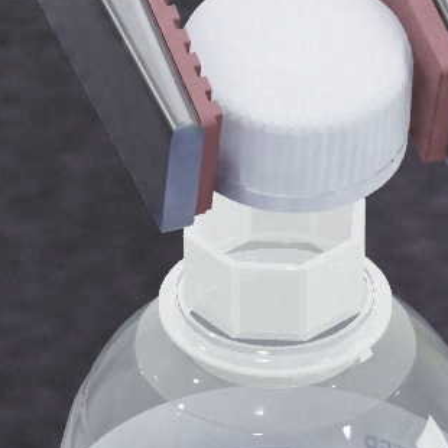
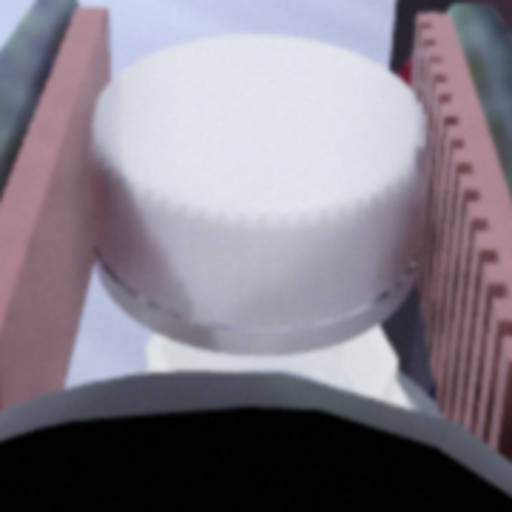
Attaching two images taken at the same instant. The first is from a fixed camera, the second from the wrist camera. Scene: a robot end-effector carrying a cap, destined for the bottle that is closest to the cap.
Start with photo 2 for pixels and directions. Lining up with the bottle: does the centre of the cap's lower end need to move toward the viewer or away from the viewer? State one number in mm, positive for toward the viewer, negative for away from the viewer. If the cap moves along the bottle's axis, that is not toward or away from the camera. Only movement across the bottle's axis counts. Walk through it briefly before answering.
Photo 2: bottom at (254, 246), bottle at (270, 353)
Photo 1: bottom at (290, 131), bottle at (274, 216)
Let g be the gap along the axis, d the offset away from photo 2's camera, and s the offset to the right in photo 2
s ≈ -1.7 mm
In photo 2 it looks 9.9 mm out along the axis: 0.61 g + 0.79 d + 0.01 s = 9.9
In photo 1 it looks 11.1 mm out along the axis: 0.82 g - 0.54 d - 0.21 s = 11.1
Solving: g = 14.2 mm, d = 1.6 mm
Answer: 1.6

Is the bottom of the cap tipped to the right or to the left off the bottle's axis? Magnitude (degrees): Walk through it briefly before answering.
Bottom at (254, 246)
10 mm back along its center line: (257, 157)
If it were straight, that would be at (254, 169)
The difference has a component of 1.8 px to the right
At about 11.27 px/mm, that's 1.8 / 11.27 = 0.2 mm
Its top leans asin(0.2 / 10) = 1° that way, so its bottom points to the left
Answer: Left, 1°

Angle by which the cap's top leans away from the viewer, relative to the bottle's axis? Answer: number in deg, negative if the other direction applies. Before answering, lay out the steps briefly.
If it were straight, the cap would be seen about 42° from end-on
It's seen about 52° from end-on
Its top leans 52 - 42 = 10° away from the viewer, so its bottom points toward the viewer
Answer: 10
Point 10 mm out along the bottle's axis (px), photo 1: (274, 154)
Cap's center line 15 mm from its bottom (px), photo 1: (295, 45)
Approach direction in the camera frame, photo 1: [0.02, 0.81, 0.58]
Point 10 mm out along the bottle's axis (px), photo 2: (272, 288)
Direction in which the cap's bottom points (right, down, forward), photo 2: [0.02, 0.83, 0.56]
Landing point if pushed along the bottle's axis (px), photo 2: (253, 340)
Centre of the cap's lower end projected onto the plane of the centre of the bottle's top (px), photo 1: (290, 220)
